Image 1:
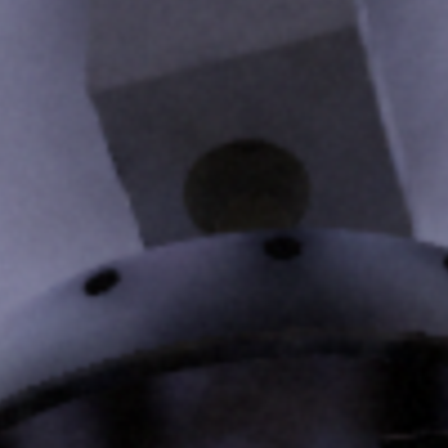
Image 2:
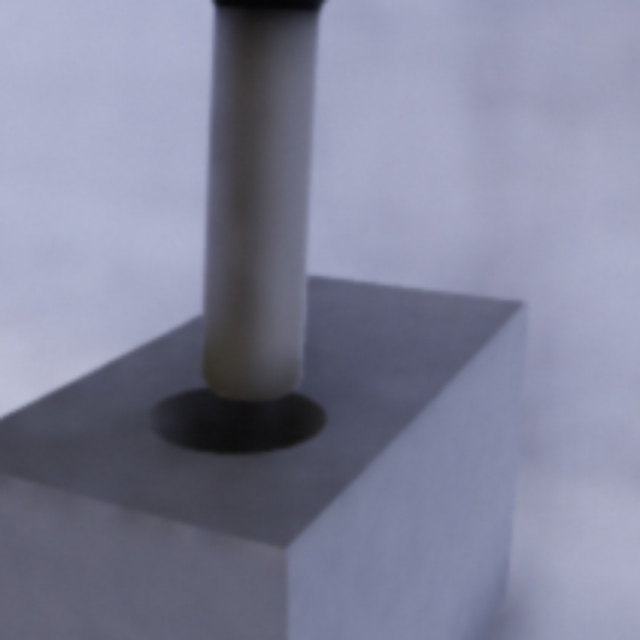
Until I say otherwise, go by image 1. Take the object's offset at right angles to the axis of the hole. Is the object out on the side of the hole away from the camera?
Yes
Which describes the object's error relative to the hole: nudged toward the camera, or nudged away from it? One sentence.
It's nudged away from the camera.
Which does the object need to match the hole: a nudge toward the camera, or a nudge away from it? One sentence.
It needs a nudge toward the camera.
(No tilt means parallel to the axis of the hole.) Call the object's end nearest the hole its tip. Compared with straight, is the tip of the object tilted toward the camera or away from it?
The tip is tilted 4° toward the camera.
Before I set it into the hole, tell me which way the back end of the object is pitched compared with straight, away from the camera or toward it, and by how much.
Away from the camera by 4°
